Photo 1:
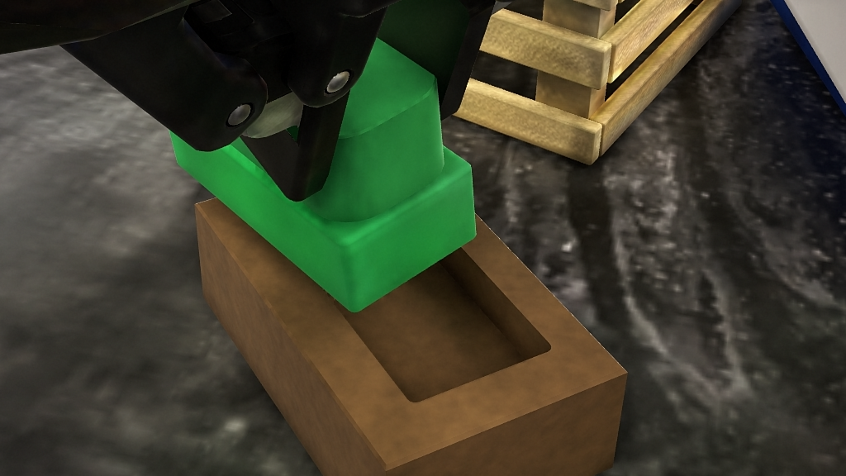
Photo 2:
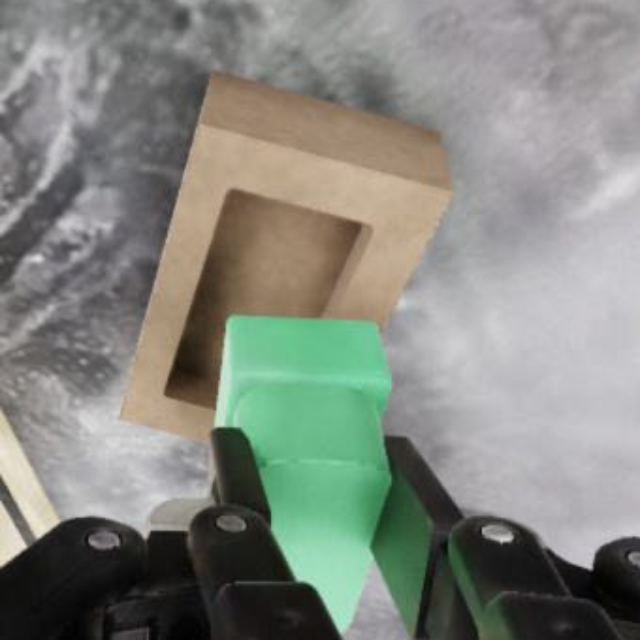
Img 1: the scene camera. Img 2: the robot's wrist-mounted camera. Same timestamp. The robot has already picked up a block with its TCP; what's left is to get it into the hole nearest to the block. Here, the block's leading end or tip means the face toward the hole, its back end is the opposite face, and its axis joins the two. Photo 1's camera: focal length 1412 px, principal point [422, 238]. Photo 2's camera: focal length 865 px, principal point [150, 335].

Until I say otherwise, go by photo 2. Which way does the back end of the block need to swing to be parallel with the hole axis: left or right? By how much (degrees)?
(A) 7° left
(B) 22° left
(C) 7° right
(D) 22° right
A
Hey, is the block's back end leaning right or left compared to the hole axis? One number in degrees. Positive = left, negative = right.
-7
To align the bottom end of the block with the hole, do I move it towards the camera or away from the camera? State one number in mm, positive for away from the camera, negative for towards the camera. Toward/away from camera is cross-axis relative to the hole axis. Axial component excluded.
-18
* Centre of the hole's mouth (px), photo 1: [404, 280]
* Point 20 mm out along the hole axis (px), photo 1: [405, 204]
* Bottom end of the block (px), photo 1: [320, 197]
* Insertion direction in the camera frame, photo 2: [0.15, -0.63, 0.76]
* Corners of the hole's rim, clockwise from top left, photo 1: [268, 219], [398, 178], [554, 349], [411, 404]
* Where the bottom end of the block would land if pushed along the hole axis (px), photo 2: [284, 378]
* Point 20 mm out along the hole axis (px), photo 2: [253, 376]
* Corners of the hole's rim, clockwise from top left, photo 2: [228, 186], [376, 226], [283, 428], [162, 396]
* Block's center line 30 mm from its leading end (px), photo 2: [295, 528]
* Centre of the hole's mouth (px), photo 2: [258, 319]
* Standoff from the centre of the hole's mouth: 15 mm
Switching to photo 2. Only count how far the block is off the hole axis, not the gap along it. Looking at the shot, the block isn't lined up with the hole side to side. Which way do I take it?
Left
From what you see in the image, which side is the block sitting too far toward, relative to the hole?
The right
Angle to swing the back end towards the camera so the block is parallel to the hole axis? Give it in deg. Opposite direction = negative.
1
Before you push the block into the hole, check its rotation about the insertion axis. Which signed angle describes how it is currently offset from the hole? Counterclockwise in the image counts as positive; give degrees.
+10°
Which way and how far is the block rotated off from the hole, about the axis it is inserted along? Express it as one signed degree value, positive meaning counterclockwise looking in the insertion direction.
+10°
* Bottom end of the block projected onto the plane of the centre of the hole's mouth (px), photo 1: [322, 255]
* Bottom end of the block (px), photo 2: [282, 422]
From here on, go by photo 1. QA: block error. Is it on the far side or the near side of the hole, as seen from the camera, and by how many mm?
Far side, 8 mm
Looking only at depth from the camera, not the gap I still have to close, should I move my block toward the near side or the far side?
Toward the near side.
